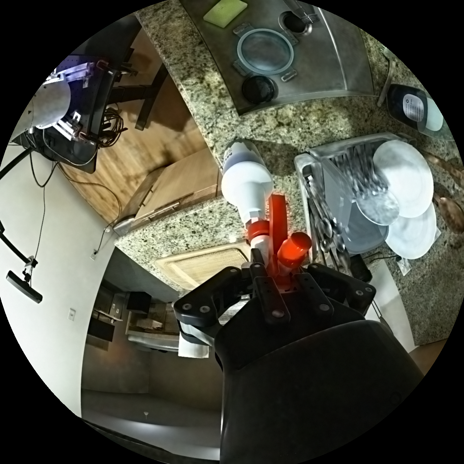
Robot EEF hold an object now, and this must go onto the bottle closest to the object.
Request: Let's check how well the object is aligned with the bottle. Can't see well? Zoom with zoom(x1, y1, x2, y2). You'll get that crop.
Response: zoom(220, 190, 320, 290)
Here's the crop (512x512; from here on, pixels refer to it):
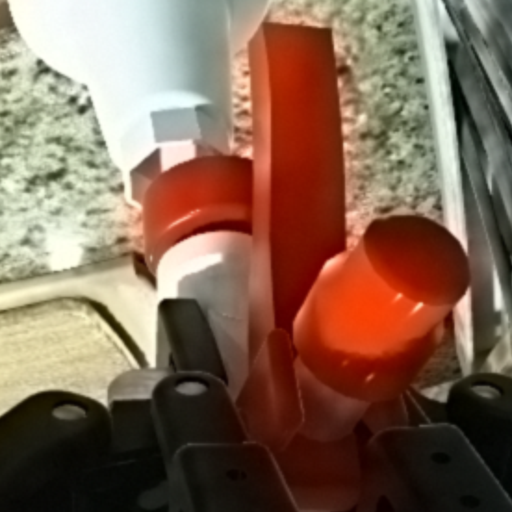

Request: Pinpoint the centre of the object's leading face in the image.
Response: [213, 204]

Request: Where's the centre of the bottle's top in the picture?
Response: [178, 181]

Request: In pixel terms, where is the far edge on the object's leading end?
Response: [220, 247]

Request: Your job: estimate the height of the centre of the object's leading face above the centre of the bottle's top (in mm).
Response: 9.9 mm

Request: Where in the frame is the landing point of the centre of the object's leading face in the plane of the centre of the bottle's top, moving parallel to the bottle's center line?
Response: [206, 174]

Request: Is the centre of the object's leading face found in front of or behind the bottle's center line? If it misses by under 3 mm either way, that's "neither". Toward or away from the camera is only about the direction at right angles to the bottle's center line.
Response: neither

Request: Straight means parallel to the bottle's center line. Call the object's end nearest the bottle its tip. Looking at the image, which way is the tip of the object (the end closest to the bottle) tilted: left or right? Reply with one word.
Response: right

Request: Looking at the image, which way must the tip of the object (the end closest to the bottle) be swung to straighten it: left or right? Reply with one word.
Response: left

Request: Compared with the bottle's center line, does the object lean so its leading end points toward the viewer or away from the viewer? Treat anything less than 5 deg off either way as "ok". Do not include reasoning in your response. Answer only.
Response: ok

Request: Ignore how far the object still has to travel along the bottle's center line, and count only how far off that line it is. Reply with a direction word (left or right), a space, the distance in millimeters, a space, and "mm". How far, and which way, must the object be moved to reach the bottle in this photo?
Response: left 6.8 mm

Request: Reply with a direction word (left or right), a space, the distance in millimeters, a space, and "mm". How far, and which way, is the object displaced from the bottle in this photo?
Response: right 6.8 mm

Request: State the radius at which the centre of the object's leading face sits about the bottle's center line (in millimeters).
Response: 6.9 mm
